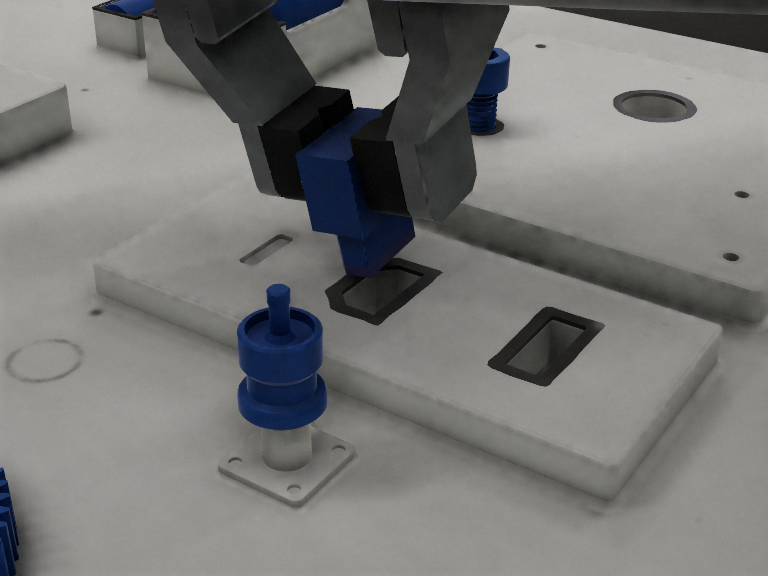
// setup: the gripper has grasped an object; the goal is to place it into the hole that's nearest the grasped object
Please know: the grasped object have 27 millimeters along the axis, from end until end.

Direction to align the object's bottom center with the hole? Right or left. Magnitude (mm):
right, 0.3 mm
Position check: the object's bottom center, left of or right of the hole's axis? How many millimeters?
left, 0.3 mm
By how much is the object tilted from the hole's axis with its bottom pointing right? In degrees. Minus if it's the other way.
11
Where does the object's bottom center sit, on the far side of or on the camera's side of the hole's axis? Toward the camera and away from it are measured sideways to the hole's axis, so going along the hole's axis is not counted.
far side
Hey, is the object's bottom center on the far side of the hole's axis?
yes
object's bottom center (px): (377, 254)
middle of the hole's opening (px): (378, 286)
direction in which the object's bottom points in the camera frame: [0.17, 0.84, 0.51]
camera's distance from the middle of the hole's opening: 23.7 cm
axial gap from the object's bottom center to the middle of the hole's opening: 3.8 mm
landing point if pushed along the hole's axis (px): (377, 270)
